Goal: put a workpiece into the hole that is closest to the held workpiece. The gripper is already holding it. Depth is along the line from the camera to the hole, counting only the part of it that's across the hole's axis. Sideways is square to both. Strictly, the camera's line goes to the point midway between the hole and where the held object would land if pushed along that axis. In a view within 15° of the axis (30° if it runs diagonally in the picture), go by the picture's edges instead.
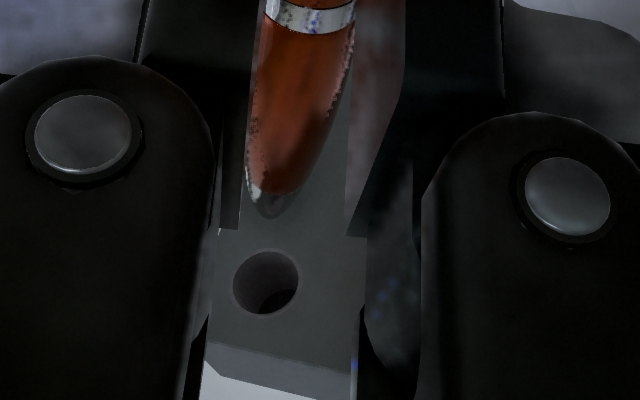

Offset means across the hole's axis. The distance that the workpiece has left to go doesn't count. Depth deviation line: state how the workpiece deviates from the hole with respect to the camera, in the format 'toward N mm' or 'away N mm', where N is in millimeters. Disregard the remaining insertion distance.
away 7.2 mm

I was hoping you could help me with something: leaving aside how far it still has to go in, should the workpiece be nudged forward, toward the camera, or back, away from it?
forward

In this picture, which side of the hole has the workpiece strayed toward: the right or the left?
It has strayed toward the right.

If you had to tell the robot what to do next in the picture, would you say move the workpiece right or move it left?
I'd say move it left.

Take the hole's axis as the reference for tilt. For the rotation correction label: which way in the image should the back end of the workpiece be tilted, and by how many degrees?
Left, 15.5°

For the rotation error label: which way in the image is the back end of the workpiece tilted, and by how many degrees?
Right, 15.5°

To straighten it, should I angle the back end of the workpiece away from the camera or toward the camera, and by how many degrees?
Away from the camera, 11.0 degrees
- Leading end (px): (269, 210)
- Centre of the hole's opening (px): (265, 282)
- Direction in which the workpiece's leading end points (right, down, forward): [-0.15, 0.46, 0.88]
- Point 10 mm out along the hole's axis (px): (250, 257)
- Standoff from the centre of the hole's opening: 8.6 mm
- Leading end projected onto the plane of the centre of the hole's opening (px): (280, 233)
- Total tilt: 18.9°
